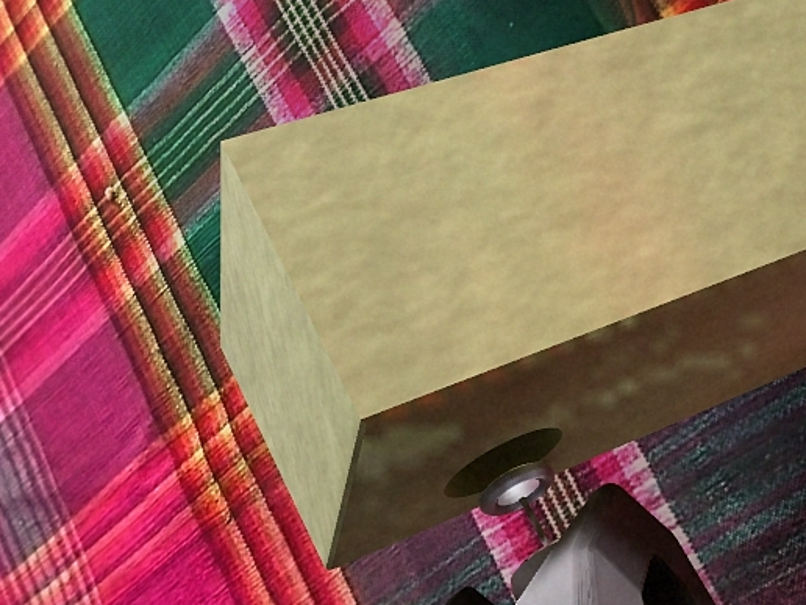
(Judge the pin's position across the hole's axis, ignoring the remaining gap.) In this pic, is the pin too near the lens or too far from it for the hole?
Too far

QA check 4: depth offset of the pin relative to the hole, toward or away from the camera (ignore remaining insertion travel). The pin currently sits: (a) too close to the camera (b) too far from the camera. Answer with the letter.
b

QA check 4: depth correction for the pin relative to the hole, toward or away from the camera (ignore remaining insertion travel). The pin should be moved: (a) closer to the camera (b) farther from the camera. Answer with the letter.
a

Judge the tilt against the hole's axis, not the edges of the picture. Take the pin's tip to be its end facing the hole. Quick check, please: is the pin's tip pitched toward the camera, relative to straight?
No
